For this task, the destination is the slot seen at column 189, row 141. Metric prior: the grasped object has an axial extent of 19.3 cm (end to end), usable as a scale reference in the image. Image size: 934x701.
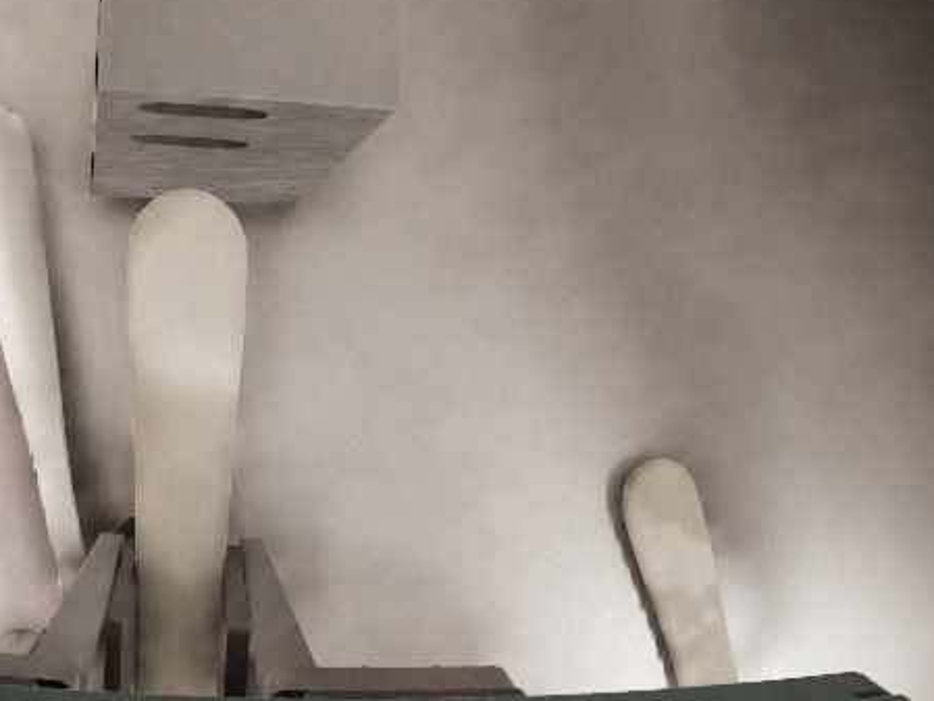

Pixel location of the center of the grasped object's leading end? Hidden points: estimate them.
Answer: (188, 189)
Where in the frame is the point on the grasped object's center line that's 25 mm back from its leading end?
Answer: (186, 343)
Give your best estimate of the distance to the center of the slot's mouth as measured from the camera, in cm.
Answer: 18.2 cm
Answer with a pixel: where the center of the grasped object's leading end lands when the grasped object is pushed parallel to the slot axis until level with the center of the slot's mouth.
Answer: (190, 131)
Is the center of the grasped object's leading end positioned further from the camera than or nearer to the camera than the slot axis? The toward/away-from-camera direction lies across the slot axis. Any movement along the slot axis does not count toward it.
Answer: nearer
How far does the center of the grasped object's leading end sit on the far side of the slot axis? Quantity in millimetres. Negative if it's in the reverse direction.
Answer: -6.9
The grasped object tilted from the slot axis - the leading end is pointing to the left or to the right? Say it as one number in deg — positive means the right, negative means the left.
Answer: -1
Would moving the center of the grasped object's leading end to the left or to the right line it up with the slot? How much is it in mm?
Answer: left, 0.1 mm
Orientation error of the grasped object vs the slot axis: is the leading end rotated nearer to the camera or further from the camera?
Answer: nearer
